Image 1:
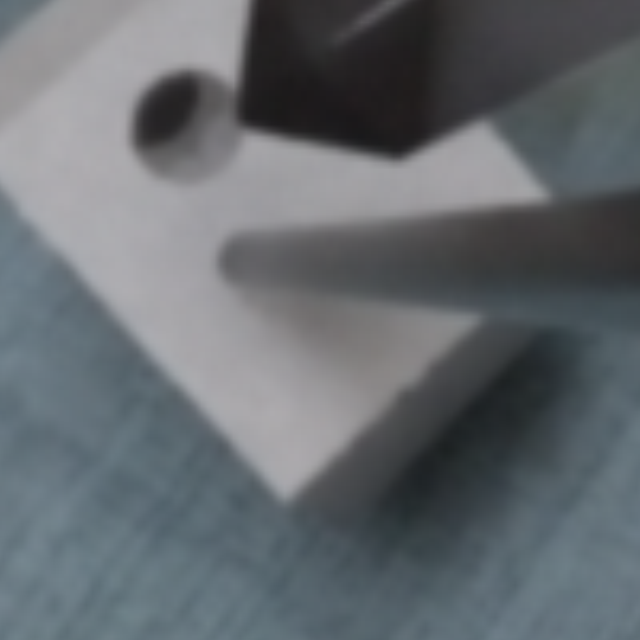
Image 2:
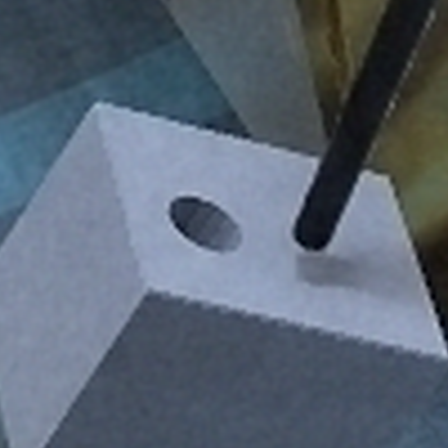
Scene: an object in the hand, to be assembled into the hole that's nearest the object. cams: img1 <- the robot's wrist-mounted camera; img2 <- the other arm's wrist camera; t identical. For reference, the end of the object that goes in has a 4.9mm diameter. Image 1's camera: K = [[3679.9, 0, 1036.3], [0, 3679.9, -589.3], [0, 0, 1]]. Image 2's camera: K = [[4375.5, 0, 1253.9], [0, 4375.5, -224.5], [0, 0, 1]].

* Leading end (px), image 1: (243, 259)
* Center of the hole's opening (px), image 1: (188, 127)
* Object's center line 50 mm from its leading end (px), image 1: (371, 260)
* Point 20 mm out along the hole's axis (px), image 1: (235, 162)
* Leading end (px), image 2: (308, 241)
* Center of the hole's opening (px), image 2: (205, 224)
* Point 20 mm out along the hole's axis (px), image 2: (292, 94)
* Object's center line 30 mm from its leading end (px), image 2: (402, 25)
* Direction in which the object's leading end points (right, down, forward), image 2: [-0.42, 0.84, 0.35]
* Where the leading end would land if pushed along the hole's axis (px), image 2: (292, 266)
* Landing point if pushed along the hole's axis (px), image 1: (234, 252)
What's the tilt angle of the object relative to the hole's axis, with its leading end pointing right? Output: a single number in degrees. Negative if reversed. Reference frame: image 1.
1
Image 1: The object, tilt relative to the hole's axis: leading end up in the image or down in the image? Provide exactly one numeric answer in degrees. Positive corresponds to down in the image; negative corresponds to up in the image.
9
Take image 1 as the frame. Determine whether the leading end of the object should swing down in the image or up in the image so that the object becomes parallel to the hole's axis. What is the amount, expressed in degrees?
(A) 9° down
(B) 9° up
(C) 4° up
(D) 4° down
B
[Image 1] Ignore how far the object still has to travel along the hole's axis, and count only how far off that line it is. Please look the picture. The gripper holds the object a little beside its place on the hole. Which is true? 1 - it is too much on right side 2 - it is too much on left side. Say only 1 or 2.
1
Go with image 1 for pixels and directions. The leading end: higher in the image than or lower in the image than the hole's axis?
Lower
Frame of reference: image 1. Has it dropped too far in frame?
Yes
